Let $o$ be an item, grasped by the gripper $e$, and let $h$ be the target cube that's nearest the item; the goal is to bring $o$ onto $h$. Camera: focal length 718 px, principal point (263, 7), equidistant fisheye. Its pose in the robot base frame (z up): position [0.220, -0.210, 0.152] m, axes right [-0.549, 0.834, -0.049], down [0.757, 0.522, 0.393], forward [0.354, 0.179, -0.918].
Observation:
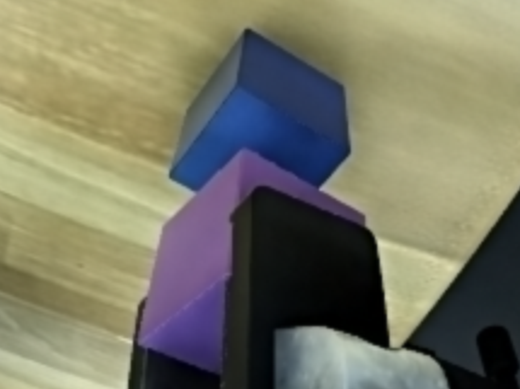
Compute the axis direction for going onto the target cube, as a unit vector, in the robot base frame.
[0.00, 0.00, -1.00]
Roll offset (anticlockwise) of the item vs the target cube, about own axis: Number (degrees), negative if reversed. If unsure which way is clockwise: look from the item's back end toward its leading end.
-3
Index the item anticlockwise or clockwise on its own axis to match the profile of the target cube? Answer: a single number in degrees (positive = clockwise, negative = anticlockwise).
-3
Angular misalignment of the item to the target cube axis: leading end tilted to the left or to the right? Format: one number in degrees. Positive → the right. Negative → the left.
0
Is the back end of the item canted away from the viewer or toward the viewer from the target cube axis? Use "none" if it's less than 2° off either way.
away
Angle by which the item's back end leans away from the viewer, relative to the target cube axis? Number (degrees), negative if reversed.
8
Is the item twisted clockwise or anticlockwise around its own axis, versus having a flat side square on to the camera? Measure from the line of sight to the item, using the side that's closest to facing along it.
clockwise
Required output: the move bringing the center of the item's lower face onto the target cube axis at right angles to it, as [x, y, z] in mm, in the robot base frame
[0.2, -1.7, 0.0]
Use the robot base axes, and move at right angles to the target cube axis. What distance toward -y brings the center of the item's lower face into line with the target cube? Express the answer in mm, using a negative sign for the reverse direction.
1.7
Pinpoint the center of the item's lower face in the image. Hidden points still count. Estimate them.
(262, 221)
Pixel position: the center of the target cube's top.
(257, 166)
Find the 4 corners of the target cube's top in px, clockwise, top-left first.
(236, 84), (353, 152), (276, 237), (165, 178)
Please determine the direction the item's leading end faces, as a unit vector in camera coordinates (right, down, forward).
[0.06, -0.52, 0.85]
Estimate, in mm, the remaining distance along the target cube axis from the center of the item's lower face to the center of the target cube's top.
15.0 mm
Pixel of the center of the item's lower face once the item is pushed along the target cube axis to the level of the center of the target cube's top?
(266, 170)
